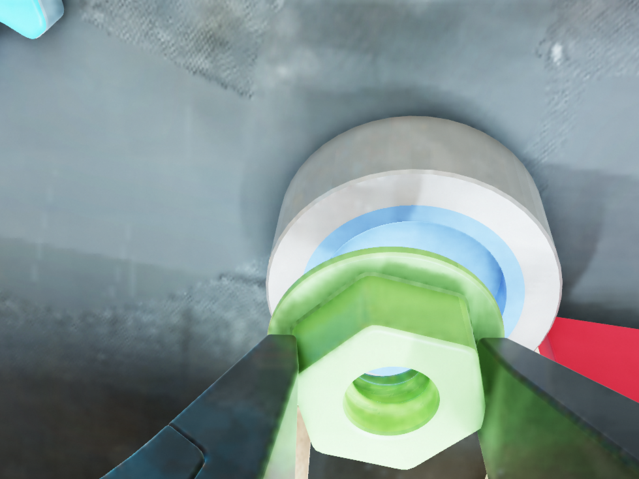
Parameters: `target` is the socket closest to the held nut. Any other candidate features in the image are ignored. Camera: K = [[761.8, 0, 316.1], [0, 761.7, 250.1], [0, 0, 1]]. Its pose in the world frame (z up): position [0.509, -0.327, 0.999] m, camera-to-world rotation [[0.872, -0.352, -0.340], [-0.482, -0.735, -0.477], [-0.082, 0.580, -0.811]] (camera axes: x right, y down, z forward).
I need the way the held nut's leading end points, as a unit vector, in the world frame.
[-0.08, 0.02, -1.00]
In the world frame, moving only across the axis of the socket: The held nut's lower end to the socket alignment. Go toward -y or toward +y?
-y
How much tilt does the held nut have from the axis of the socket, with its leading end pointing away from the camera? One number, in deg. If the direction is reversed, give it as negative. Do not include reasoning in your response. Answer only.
1
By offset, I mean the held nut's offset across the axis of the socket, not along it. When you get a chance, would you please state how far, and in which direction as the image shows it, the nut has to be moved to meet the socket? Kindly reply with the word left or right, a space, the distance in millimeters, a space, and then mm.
right 4.5 mm
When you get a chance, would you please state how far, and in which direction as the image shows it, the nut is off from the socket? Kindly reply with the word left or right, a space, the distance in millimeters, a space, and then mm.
left 4.5 mm
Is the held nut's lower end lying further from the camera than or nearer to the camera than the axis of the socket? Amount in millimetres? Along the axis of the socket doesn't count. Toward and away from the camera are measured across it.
nearer, 17.2 mm
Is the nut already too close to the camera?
Yes
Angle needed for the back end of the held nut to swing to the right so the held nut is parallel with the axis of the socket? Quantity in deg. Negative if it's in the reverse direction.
-5
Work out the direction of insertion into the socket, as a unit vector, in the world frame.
[0.00, 0.00, -1.00]
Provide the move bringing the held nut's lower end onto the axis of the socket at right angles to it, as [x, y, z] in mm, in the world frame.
[-3.2, -17.5, 0.0]
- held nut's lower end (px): (384, 340)
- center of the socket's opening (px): (411, 299)
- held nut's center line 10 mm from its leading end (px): (389, 389)
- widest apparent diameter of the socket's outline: 188 px
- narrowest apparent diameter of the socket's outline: 145 px
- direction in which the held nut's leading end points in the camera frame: [0.00, -0.56, 0.83]
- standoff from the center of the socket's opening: 30.9 mm
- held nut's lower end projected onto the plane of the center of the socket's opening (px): (386, 225)
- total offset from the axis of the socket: 17.8 mm
